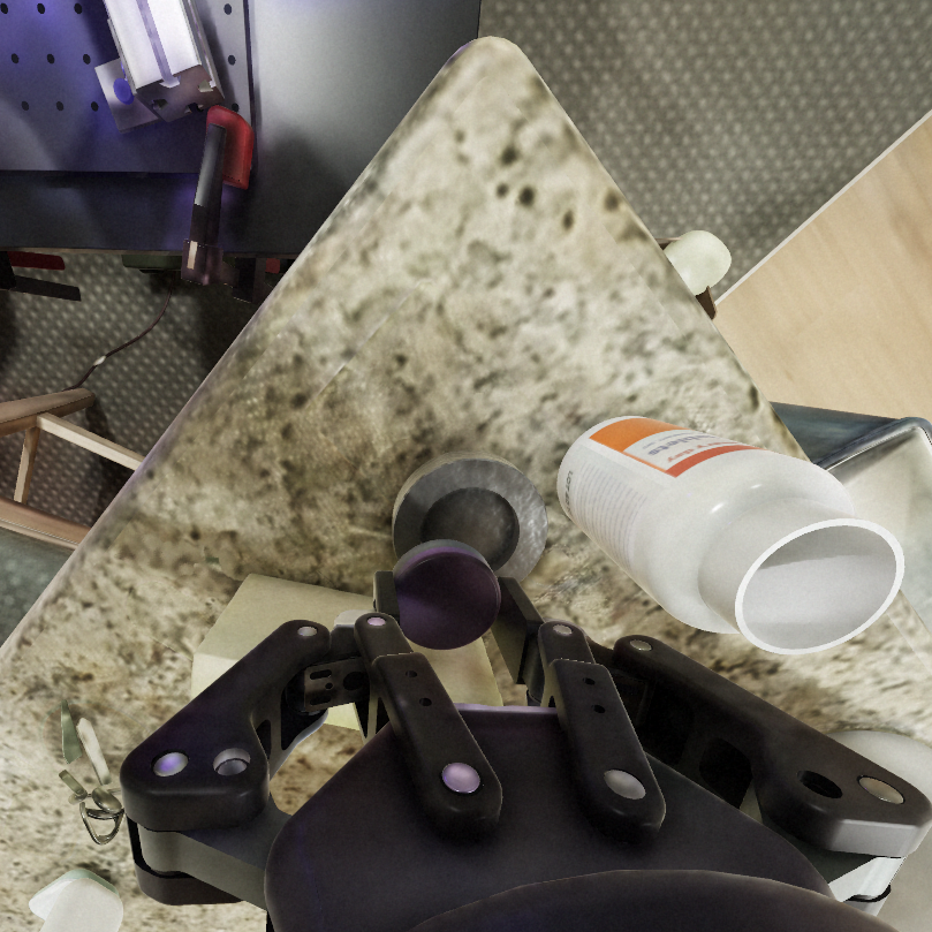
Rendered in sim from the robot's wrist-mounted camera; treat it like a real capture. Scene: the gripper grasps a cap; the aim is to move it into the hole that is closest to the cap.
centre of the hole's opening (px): [469, 535]
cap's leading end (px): [440, 587]
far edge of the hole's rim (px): [480, 577]
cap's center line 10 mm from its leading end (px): [444, 600]
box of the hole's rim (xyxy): [420, 487, 519, 579]
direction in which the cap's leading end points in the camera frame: [-0.03, -0.38, 0.93]
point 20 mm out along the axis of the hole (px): [477, 554]
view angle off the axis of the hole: 23.5°
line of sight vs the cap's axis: 28.6°
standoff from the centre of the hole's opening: 25.0 mm
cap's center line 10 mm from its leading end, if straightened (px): [442, 600]
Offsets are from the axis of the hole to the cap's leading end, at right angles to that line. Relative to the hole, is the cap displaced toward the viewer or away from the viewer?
Away from the viewer
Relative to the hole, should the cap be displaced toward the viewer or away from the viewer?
Toward the viewer
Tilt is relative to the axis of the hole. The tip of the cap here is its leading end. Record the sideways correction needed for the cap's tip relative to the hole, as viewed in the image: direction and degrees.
Right, 3.8°
